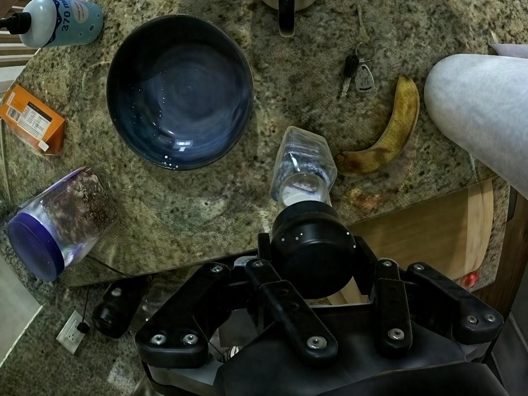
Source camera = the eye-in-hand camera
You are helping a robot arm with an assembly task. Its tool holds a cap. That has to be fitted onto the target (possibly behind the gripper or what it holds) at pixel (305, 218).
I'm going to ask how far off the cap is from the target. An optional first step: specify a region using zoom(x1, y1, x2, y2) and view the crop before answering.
zoom(210, 150, 360, 300)
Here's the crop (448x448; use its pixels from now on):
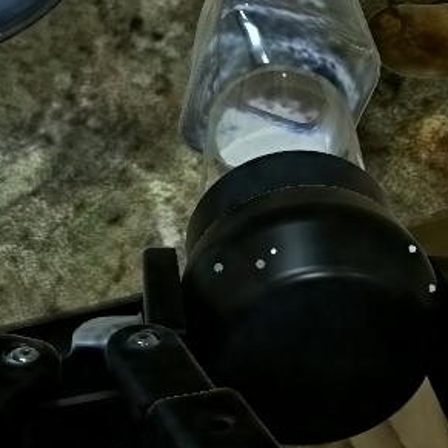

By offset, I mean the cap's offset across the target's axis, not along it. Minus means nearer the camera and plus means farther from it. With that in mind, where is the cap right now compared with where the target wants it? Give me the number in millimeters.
-7 mm

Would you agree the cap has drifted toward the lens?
Yes

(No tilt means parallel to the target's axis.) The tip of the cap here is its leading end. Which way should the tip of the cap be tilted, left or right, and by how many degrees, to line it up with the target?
Right, 5 degrees

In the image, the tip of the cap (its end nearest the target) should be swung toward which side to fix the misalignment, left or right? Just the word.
right

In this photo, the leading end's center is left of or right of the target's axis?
right

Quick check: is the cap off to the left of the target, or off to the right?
It's off to the right.

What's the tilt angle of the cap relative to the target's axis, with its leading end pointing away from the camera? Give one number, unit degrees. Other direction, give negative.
+1
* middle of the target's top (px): (284, 204)
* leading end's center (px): (291, 243)
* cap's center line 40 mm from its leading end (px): (317, 363)
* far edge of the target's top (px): (287, 270)
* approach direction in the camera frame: [0.10, -0.47, 0.87]
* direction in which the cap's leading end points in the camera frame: [0.01, -0.45, 0.89]
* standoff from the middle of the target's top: 27 mm
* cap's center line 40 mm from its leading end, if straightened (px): (296, 367)
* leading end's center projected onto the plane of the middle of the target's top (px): (287, 181)
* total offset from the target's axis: 7 mm
